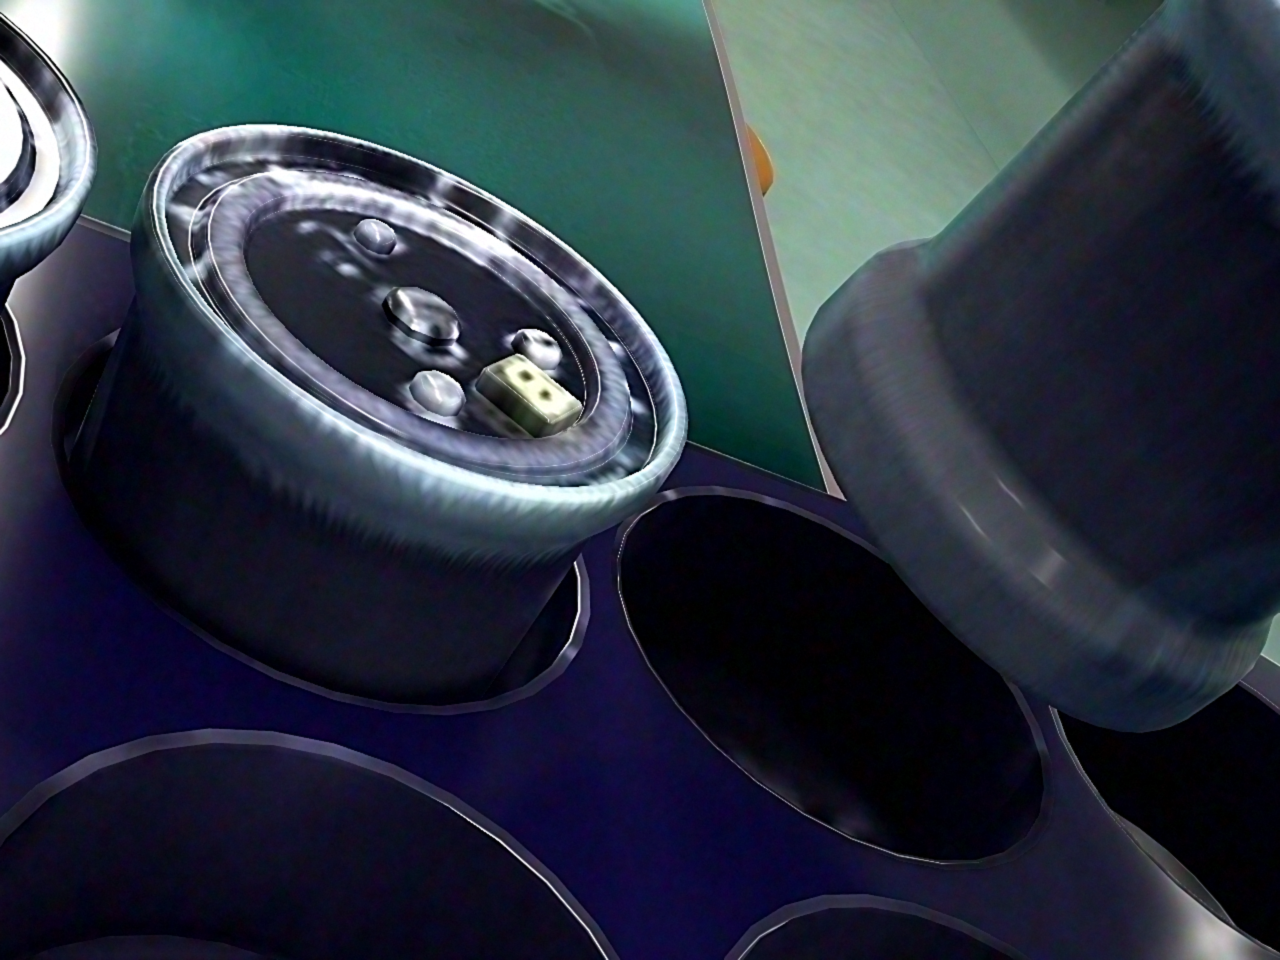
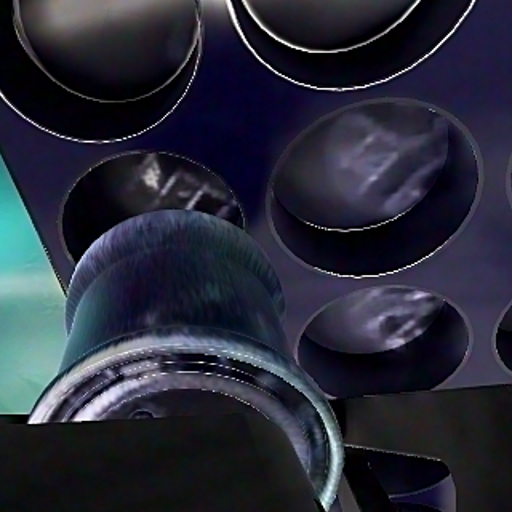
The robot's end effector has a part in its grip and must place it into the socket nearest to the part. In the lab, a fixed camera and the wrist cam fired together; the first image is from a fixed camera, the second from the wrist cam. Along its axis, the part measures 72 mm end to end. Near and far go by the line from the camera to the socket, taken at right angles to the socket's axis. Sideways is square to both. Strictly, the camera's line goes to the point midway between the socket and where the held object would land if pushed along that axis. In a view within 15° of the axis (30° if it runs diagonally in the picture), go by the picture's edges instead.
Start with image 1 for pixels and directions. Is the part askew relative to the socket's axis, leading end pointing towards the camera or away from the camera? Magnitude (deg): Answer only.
Away, 3°
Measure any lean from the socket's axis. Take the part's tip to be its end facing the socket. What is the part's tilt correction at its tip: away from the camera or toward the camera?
The tip needs 3° toward the camera.
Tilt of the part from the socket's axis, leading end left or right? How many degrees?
Left, 11°
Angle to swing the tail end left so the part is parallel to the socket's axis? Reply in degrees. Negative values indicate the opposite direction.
11
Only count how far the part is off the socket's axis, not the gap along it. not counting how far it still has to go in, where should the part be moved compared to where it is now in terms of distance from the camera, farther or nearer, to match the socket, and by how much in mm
farther, 12.2 mm
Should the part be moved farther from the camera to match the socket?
Yes
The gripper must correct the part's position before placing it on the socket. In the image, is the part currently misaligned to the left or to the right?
To the right
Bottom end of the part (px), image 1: [1006, 502]
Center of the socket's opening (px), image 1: [835, 663]
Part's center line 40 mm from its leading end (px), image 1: [1241, 306]
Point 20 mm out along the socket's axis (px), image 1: [909, 566]
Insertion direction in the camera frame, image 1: [-0.48, 0.73, 0.48]
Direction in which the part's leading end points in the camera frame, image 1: [-0.59, 0.59, 0.55]
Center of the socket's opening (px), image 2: [152, 235]
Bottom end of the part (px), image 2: [175, 305]
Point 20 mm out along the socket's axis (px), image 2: [145, 265]
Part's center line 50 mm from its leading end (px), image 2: [179, 408]
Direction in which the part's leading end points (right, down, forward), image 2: [-0.03, -0.45, 0.89]
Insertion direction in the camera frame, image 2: [0.09, -0.58, 0.81]
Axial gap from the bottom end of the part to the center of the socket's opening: 41.9 mm
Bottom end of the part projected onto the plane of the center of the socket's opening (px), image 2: [185, 236]
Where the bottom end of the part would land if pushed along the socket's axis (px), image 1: [836, 719]
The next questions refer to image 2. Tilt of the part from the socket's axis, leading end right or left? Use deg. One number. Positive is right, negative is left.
-5
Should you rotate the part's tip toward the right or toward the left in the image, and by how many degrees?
Toward the right, 5°
